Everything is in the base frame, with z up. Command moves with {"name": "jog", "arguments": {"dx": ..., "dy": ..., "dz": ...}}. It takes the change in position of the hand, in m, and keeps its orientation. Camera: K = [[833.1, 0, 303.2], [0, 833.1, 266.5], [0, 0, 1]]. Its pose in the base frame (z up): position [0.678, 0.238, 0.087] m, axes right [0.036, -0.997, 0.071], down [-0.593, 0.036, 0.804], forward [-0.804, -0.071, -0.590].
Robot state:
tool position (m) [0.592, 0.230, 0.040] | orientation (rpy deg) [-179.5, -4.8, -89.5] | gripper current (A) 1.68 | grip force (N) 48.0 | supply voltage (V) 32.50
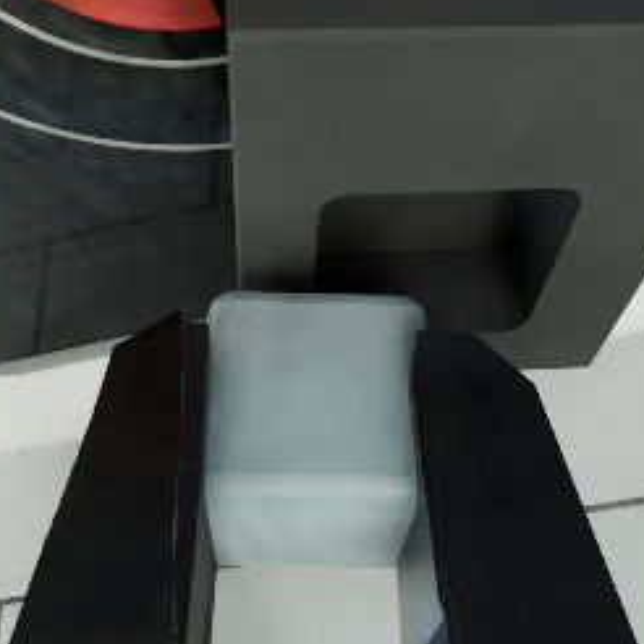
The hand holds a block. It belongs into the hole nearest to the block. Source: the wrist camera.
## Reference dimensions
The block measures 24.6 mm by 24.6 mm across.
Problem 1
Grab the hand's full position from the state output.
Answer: [0.592, 0.230, 0.040]

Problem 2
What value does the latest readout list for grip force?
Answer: 48.0 N
